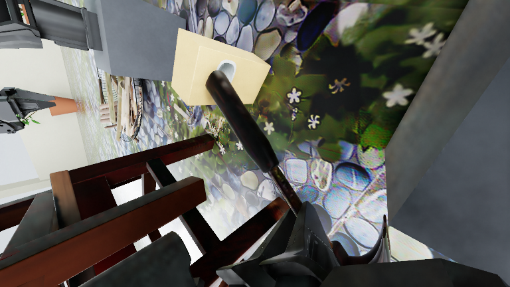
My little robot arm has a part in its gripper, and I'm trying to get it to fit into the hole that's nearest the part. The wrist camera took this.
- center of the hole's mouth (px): (224, 75)
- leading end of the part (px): (214, 79)
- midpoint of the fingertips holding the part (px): (301, 208)
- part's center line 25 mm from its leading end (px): (223, 94)
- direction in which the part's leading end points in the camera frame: [-0.52, -0.81, 0.27]
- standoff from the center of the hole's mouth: 3.3 mm
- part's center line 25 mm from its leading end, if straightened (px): (226, 90)
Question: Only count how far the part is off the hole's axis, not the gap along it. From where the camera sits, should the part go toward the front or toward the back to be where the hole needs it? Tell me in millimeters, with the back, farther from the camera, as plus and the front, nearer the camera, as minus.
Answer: +12.3 mm
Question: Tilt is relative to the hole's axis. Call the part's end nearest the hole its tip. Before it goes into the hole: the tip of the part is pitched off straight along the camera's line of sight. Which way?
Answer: Toward the lens
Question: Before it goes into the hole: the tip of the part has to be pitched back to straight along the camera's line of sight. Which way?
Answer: Away from the lens
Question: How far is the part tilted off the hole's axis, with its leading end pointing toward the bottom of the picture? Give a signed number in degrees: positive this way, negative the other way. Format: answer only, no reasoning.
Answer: -12
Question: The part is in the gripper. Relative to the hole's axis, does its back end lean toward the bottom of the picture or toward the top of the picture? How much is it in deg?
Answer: 12° down
